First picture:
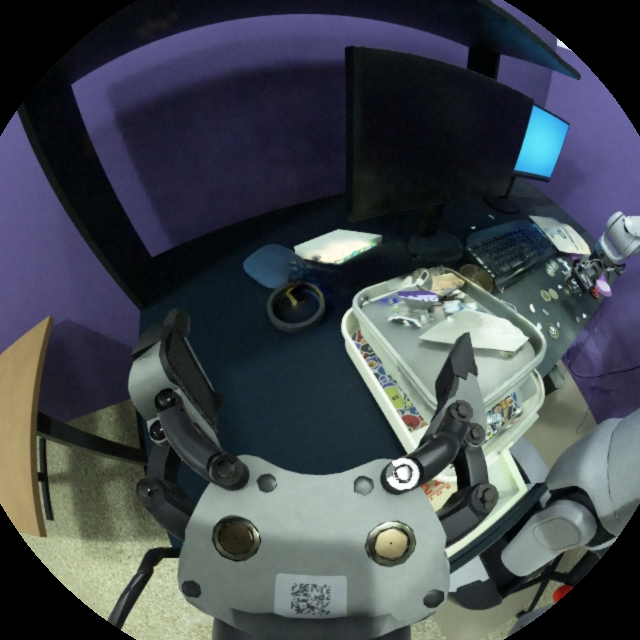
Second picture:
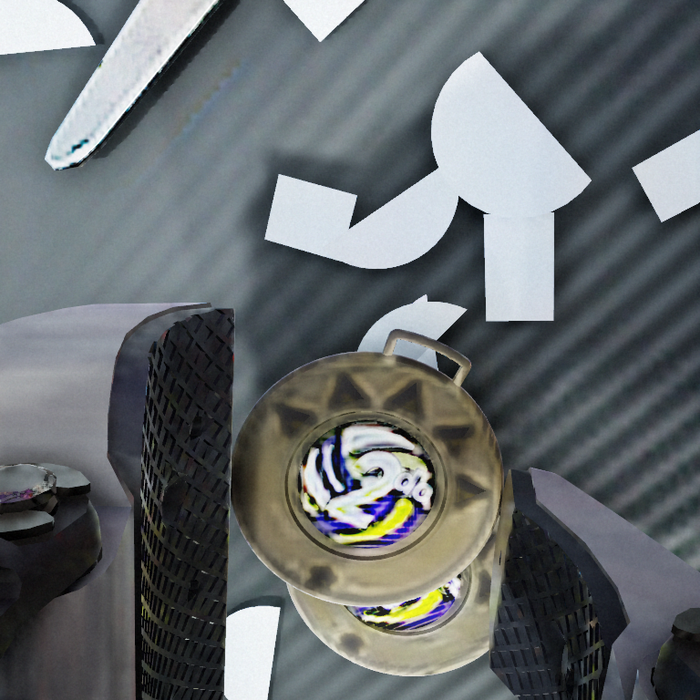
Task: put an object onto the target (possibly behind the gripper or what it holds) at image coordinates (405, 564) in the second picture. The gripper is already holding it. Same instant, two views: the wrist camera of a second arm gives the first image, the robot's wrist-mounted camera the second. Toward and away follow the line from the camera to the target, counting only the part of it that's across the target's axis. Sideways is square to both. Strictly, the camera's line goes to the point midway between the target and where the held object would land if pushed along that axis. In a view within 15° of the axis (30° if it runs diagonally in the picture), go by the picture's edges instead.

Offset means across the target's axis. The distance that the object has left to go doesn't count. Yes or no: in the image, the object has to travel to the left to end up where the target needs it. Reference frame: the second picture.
No

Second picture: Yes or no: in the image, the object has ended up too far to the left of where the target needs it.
Yes

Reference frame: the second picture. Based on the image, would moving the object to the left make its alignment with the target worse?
Yes

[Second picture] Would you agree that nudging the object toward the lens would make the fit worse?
Yes

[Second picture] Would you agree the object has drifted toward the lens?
Yes

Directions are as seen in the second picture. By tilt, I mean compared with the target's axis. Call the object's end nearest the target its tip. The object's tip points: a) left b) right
a

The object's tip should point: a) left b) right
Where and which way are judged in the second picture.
b
